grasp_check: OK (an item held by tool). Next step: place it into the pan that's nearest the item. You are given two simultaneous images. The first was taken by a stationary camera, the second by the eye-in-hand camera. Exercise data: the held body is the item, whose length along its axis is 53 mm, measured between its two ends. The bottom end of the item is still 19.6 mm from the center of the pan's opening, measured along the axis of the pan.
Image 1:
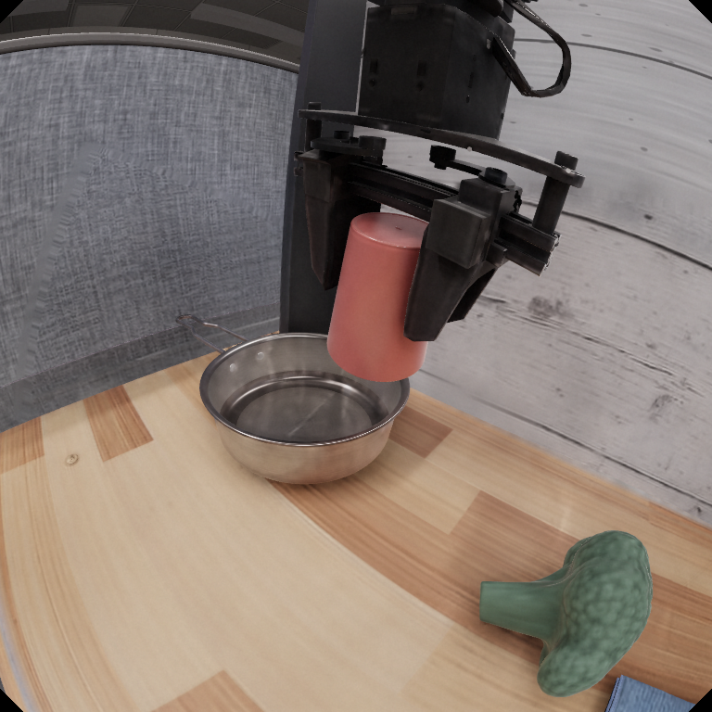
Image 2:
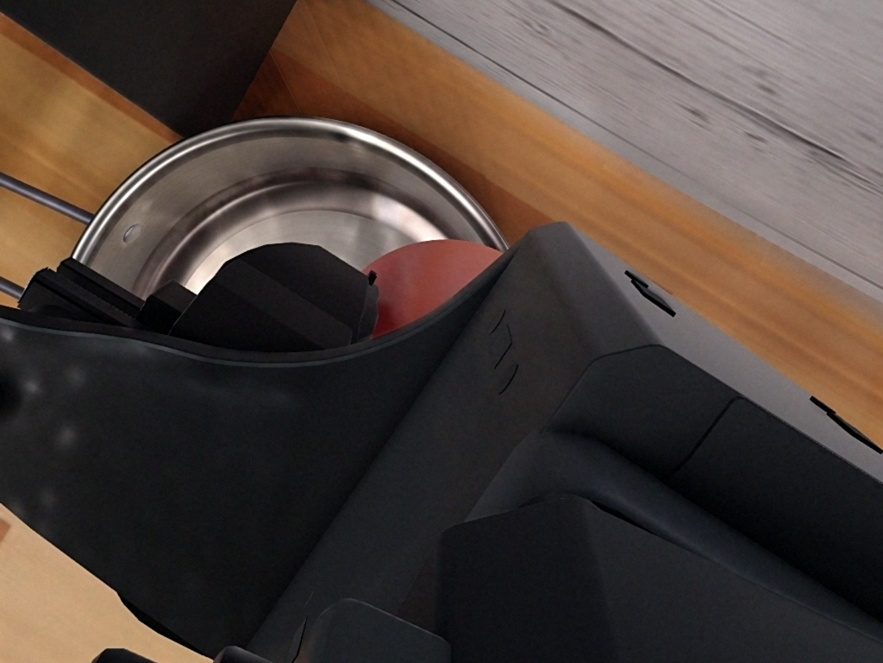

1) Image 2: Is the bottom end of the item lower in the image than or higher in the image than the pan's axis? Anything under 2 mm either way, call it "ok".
ok

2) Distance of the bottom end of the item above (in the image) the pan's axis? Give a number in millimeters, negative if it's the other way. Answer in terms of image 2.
0.7

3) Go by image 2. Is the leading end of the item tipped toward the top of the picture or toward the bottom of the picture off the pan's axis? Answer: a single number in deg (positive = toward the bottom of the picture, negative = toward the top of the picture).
-15

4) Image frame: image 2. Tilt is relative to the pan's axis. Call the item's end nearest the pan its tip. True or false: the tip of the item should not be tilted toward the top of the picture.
True

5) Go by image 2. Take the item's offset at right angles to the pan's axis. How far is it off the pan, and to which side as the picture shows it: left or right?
31.3 mm to the right

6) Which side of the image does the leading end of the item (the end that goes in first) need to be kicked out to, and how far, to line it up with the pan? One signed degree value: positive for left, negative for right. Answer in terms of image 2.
-4°
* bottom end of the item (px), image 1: [376, 345]
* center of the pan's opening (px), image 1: [304, 375]
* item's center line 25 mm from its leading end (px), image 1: [386, 296]
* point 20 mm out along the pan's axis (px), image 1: [304, 335]
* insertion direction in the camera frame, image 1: [-0.08, 0.89, 0.45]
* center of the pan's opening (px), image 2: [288, 366]
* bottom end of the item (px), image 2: [445, 362]
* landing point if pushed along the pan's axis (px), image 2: [452, 362]
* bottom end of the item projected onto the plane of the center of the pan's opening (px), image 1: [372, 385]
